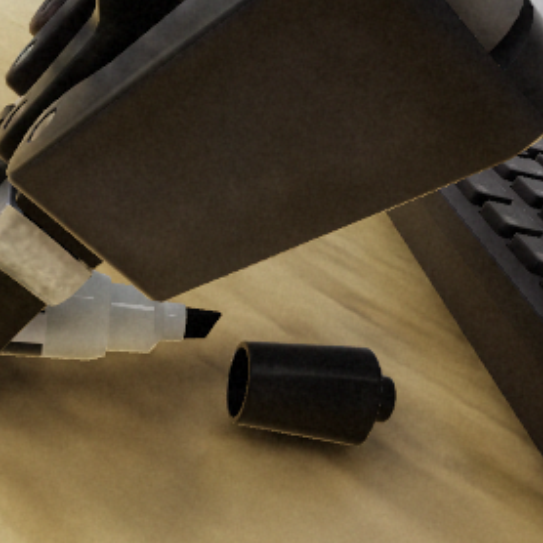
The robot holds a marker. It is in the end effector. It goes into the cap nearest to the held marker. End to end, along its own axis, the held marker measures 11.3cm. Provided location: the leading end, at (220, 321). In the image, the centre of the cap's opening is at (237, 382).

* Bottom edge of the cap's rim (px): (233, 417)
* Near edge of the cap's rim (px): (247, 384)
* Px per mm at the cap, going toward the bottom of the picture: 5.4
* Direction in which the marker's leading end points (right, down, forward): [1.00, 0.08, 0.06]
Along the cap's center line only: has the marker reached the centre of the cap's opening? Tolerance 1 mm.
No
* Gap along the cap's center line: 0.005 m
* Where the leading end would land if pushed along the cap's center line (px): (244, 324)
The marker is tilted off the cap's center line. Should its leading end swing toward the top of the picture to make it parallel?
No
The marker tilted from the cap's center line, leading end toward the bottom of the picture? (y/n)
No
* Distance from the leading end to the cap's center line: 0.011 m
